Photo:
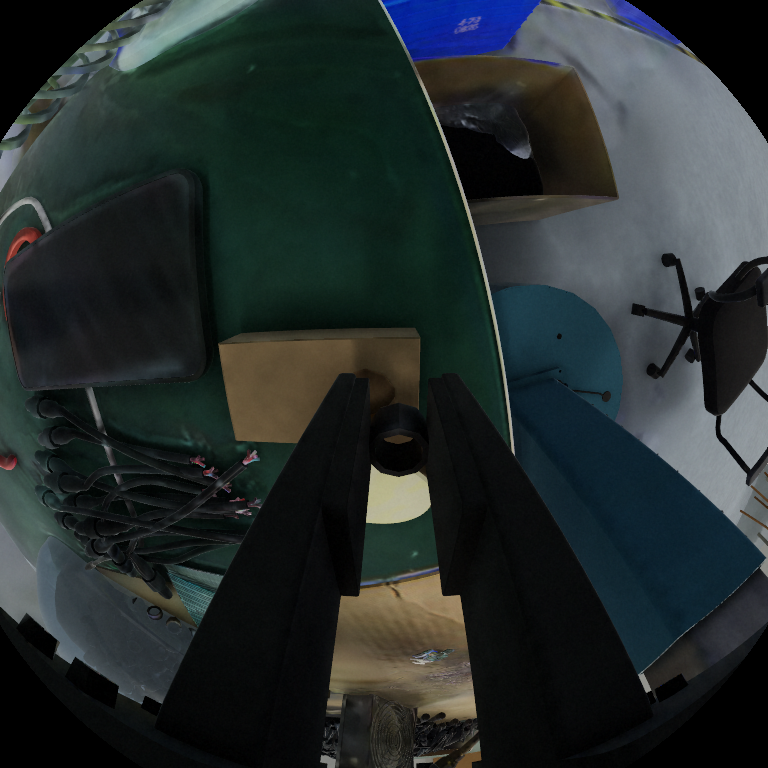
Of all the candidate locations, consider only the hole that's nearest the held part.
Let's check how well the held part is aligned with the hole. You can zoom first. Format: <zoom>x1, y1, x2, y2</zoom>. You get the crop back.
<zoom>320, 290, 540, 510</zoom>
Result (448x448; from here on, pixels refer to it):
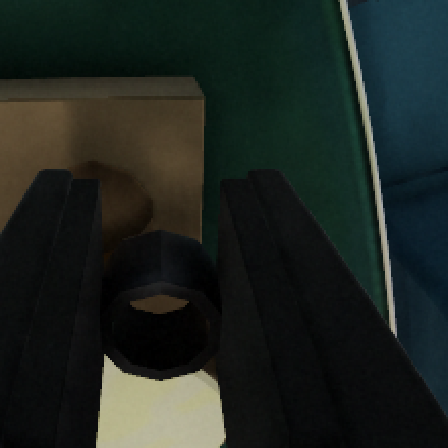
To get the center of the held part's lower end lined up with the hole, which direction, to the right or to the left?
Left
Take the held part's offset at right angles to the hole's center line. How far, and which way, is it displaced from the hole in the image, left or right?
8.9 mm right
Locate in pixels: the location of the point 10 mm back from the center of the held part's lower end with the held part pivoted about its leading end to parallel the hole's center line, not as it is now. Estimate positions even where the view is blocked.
(161, 319)
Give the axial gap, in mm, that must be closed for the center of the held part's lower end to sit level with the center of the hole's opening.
12.0 mm
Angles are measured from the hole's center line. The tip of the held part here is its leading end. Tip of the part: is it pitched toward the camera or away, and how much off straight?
Toward, 8°
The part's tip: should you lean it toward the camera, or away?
away
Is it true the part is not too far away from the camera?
No
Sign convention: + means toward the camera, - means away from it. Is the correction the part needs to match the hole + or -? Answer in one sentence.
The correction is +.
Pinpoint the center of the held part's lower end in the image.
(159, 279)
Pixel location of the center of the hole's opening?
(94, 218)
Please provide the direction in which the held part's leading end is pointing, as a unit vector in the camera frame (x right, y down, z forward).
[0.02, -0.46, 0.89]
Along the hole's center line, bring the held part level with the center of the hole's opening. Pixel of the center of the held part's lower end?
(156, 240)
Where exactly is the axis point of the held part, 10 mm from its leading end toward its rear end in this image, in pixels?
(160, 330)
